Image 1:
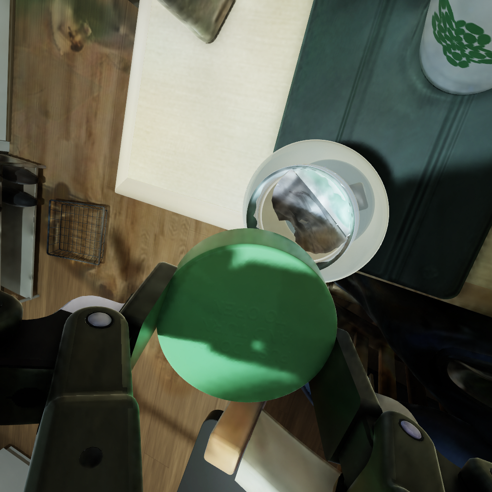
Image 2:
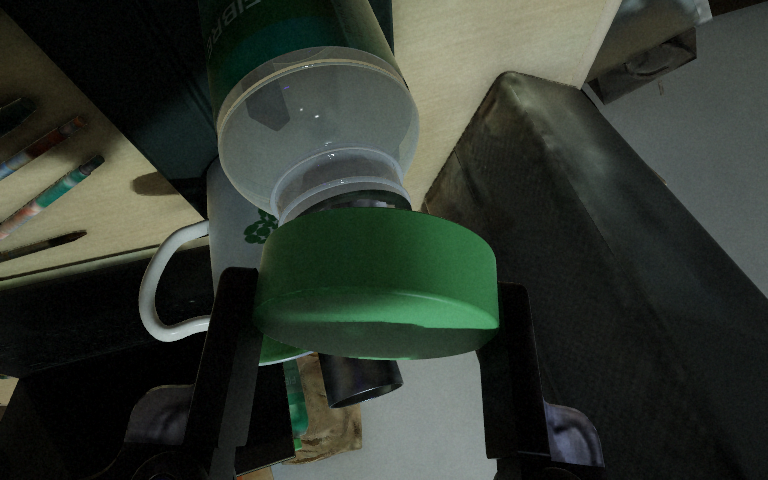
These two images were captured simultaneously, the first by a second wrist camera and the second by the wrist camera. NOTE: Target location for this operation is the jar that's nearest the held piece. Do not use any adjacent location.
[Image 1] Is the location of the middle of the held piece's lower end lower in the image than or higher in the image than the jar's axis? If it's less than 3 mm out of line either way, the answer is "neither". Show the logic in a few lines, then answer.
Leading end at [247, 304], jar at [297, 221]
Gap along the axis ≈ 29.9 mm
Pushed straight on, it lands at [268, 282]
Its miss has a component of 63.0 px down in the image
Scale that way ≈ 2.13 px/mm
Offset = 63.0 / 2.13 = 29.6 mm
Answer: Lower
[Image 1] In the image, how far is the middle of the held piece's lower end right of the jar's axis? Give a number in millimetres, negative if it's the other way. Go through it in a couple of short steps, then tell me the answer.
Leading end at [247, 304], jar at [297, 221]
Gap along the axis ≈ 29.9 mm
Pushed straight on, it lands at [268, 282]
Its miss has a component of 27.6 px left
Scale that way ≈ 2.14 px/mm
Offset = 27.6 / 2.14 = 12.9 mm
Answer: -12.9
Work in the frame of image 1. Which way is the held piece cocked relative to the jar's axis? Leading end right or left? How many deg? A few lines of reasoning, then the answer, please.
Leading end at [247, 304]
10 mm back along its center line: [246, 318]
If it were straight, that would be at [237, 314]
The difference has a component of 8.4 px right
At about 2.69 px/mm, that's 8.4 / 2.69 = 3.1 mm
Its tail end leans asin(3.1 / 10) = 18° that way, so its leading end points left
Answer: 18° left
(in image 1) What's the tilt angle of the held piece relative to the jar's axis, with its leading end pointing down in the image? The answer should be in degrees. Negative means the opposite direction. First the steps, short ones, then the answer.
Leading end at [247, 304]
10 mm back along its center line: [246, 318]
If it were straight, that would be at [237, 314]
The difference has a component of 3.3 px down in the image
At about 2.68 px/mm, that's 3.3 / 2.68 = 1.2 mm
Its tail end leans asin(1.2 / 10) = 7° that way, so its leading end points up in the image
Answer: -7
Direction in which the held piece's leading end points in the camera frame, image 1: [0.02, -0.30, 0.95]
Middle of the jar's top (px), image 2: [350, 232]
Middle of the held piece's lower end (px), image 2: [379, 267]
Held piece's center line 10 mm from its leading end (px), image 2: [377, 302]
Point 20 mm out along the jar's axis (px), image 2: [364, 280]
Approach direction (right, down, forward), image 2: [-0.29, -0.85, 0.44]
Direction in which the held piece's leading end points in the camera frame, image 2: [0.05, -0.88, 0.47]
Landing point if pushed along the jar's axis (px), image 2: [350, 179]
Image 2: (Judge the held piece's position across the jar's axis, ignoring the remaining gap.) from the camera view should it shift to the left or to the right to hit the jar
to the left
